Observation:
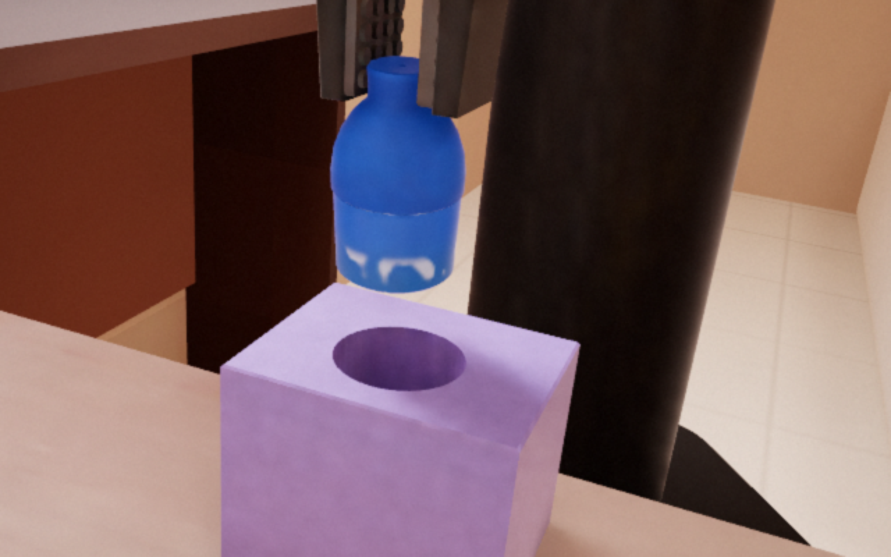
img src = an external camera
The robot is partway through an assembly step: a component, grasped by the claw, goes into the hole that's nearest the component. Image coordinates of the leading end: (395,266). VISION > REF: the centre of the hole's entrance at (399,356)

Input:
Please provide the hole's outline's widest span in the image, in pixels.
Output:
134 px
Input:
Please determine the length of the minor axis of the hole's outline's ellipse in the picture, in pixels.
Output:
63 px
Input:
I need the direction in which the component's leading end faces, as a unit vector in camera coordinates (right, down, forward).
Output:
[-0.06, 0.88, 0.48]
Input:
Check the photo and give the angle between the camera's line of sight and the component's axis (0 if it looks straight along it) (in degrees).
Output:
62°
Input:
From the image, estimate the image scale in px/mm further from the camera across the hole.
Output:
2.3
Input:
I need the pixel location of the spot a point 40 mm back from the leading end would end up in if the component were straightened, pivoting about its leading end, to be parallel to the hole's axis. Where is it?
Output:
(410,66)
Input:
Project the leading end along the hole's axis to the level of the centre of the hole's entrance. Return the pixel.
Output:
(389,344)
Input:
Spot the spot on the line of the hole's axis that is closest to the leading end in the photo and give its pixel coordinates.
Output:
(406,277)
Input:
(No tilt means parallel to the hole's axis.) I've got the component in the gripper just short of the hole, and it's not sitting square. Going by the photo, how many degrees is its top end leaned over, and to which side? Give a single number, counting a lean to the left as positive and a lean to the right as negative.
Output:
2°
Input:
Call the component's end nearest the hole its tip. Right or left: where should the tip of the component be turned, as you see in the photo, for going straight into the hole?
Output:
left
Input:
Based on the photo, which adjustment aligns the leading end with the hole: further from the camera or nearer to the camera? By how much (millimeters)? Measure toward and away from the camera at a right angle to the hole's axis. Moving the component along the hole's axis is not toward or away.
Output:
nearer, 5.2 mm
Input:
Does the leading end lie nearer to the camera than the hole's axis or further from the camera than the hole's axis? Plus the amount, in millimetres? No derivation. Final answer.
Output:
further, 5.2 mm
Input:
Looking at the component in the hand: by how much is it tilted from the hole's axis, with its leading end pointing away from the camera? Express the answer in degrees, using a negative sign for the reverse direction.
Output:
+5
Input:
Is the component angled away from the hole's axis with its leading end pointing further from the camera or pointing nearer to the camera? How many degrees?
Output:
further, 5°
